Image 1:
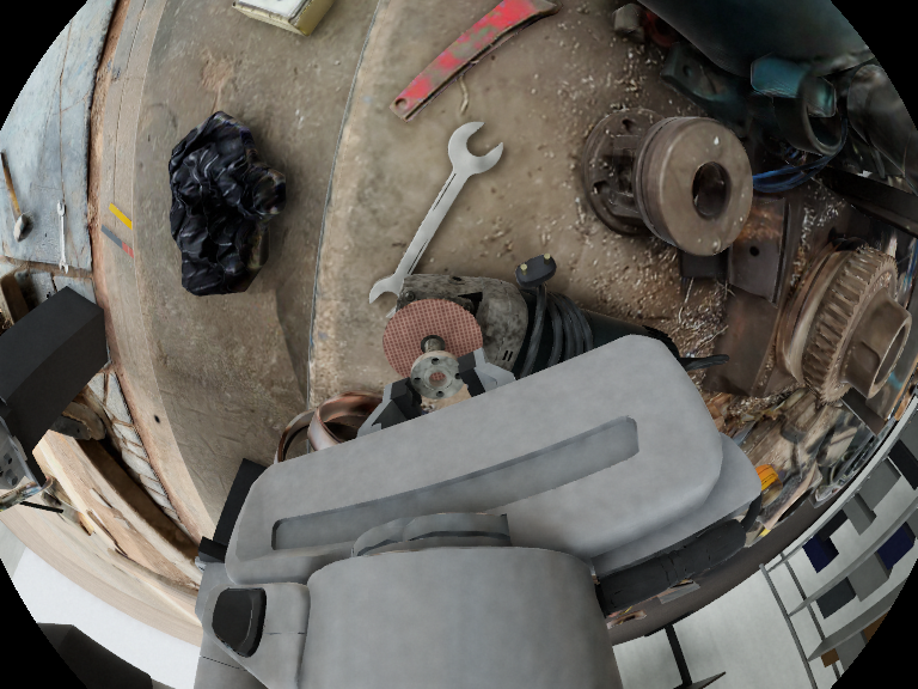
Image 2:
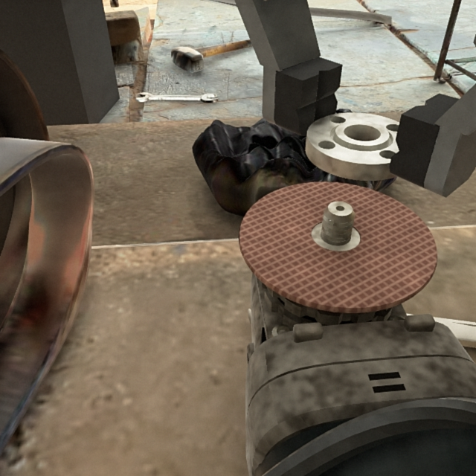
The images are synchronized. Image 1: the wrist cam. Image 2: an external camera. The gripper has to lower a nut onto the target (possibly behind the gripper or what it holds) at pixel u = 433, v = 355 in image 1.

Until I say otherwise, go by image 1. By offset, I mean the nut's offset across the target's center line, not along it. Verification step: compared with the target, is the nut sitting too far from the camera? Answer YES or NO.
NO

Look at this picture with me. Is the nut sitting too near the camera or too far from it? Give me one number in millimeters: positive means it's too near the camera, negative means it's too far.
+2 mm

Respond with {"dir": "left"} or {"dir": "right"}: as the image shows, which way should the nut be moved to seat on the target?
{"dir": "left"}

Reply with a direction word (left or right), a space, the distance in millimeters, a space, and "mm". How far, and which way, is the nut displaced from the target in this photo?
right 2 mm
